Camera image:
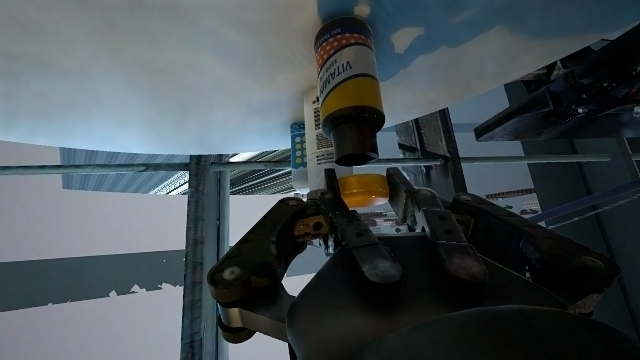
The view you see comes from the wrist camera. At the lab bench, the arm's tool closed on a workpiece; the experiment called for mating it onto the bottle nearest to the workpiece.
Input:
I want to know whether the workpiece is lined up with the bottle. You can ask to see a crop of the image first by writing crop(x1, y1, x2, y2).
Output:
crop(310, 150, 410, 250)
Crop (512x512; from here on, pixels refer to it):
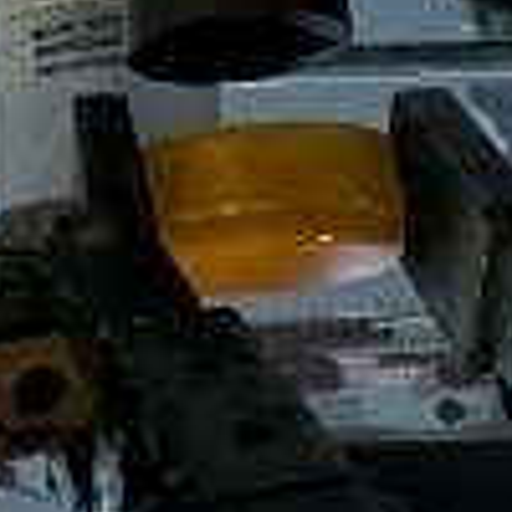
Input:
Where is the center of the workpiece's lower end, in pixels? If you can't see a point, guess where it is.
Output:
(249, 164)
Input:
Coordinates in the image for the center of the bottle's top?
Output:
(239, 52)
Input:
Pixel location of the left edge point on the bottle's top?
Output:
(127, 65)
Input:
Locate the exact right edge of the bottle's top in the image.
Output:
(354, 38)
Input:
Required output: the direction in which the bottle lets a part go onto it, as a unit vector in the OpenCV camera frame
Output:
[-0.07, -0.97, 0.24]
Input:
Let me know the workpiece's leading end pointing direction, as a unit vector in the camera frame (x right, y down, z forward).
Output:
[-0.06, -0.96, 0.28]
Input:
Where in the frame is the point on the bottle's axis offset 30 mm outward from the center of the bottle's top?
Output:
(263, 263)
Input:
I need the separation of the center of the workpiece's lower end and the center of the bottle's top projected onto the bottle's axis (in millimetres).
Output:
15.8 mm
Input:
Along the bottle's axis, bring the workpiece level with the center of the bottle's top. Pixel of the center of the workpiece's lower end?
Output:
(237, 57)
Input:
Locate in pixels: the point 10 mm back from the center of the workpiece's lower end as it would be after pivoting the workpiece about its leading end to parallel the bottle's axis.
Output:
(257, 235)
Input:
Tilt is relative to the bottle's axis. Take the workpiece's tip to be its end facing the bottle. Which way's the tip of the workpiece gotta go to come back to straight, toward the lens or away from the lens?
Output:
Toward
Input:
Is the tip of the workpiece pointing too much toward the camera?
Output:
No
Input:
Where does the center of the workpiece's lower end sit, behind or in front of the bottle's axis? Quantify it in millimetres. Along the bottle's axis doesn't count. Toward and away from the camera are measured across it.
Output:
Can't tell exactly from this view: somewhere between 1.0 mm in front and 9.0 mm behind. A closer look or another angle would help.
